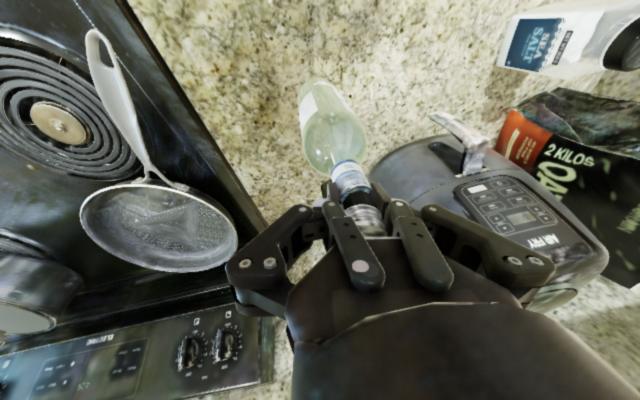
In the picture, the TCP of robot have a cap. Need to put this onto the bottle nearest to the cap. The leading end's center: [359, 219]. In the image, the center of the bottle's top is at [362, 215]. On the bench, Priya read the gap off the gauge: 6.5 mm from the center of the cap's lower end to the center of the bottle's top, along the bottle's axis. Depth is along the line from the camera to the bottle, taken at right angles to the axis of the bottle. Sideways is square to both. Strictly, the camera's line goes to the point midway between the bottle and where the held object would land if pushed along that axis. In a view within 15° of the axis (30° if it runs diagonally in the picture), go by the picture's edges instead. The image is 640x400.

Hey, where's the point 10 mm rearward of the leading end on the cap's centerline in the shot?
[362, 230]

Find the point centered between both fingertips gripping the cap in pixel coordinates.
[352, 192]

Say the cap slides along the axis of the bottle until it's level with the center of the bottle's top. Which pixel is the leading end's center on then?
[357, 212]

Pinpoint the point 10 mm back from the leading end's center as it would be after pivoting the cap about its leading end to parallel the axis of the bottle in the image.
[363, 230]

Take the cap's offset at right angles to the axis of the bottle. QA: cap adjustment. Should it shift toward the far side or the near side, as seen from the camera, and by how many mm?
Far side, 5 mm

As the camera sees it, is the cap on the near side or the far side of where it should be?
the near side

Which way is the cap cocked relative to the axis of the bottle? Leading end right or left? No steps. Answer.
right

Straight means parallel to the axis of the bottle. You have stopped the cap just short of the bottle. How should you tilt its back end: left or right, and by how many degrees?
Right, 6°
